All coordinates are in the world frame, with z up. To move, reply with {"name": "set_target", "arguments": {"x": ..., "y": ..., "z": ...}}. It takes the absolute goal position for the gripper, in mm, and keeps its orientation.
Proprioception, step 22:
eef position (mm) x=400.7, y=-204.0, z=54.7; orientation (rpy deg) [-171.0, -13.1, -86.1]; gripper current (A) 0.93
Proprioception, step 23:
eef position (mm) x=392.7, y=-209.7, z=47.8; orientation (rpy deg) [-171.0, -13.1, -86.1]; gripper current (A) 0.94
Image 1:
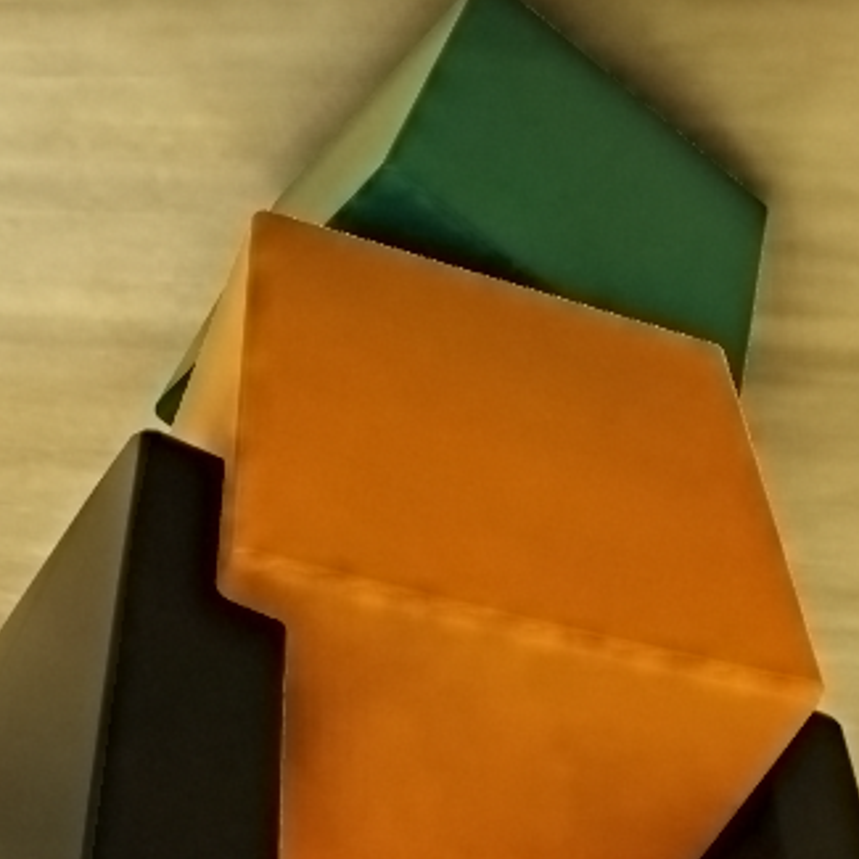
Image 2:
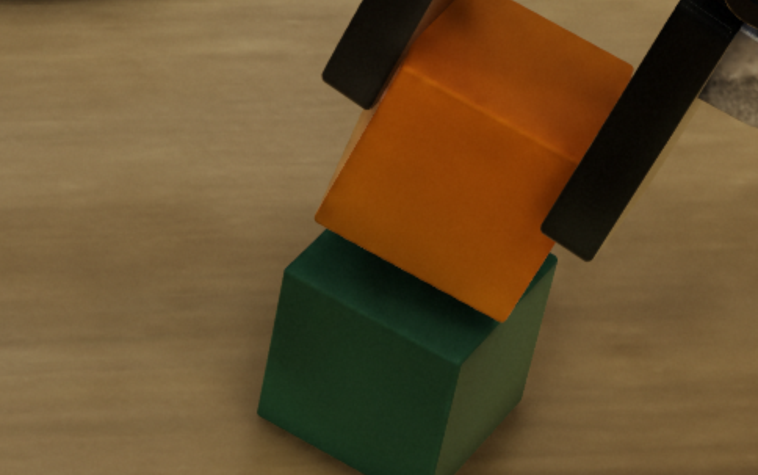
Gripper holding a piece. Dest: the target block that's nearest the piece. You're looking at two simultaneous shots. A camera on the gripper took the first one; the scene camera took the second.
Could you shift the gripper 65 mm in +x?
{"name": "set_target", "arguments": {"x": 457.7, "y": -209.7, "z": 47.8}}
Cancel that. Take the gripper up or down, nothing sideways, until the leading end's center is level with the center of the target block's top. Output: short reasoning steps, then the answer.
Now at x=392.7, y=-209.7, z=47.8
Move by x=0.0, y=0.0, z=-5.3
x: 392.7 + 0.0 = 392.7
y: -209.7 + 0.0 = -209.7
z: 47.8 - 5.3 = 42.5
Final answer: {"name": "set_target", "arguments": {"x": 392.7, "y": -209.7, "z": 42.5}}
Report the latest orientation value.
[-171.0, -13.1, -86.1]
